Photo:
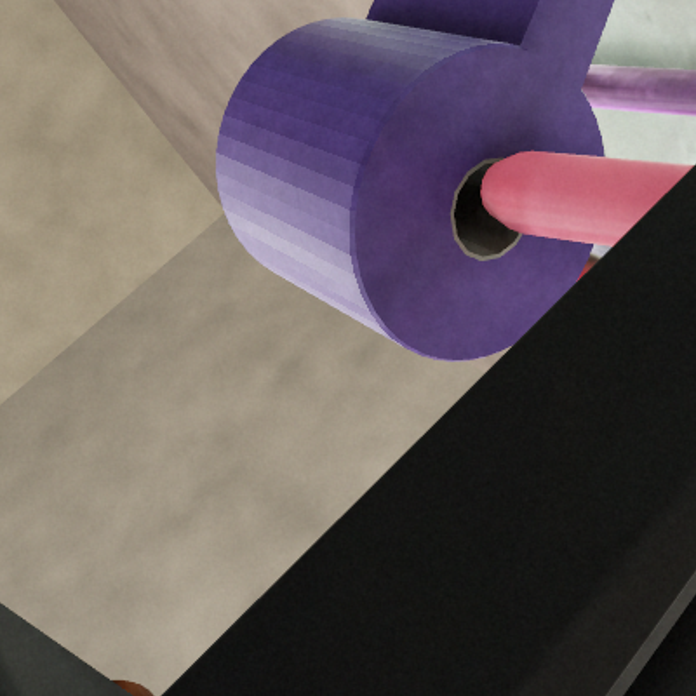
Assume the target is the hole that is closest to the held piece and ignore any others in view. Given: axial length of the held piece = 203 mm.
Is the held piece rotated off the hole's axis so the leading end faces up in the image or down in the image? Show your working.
Leading end at (500, 189)
10 mm back along its center line: (561, 197)
If it were straight, that would be at (554, 207)
The difference has a component of 11.7 px up in the image
At about 8.61 px/mm, that's 11.7 / 8.61 = 1.4 mm
Its rear end leans asin(1.4 / 10) = 8° that way, so its leading end points down in the image
Answer: down

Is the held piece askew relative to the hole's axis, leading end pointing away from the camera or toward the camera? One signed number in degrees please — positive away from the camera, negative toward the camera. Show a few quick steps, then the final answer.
Leading end at (500, 189)
10 mm back along its center line: (561, 197)
If it were straight, that would be at (554, 207)
The difference has a component of 3.3 px away from the camera
At about 6.07 px/mm, that's 3.3 / 6.07 = 0.5 mm
Its rear end leans asin(0.5 / 10) = 3° that way, so its leading end points toward the camera
Answer: -3

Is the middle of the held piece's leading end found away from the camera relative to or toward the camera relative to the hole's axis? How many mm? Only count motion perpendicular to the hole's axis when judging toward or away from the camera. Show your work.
Leading end at (500, 189), hole at (492, 209)
Gap along the axis ≈ 1.4 mm
Pushed straight in, it lands at (493, 186)
Its miss has a component of 6.5 px toward the camera
Scale that way ≈ 6.01 px/mm
Offset = 6.5 / 6.01 = 1.1 mm
Answer: toward, 1.1 mm

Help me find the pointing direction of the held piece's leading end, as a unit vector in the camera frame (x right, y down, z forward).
[-0.71, -0.15, 0.68]

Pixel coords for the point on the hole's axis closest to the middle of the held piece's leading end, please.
(499, 212)
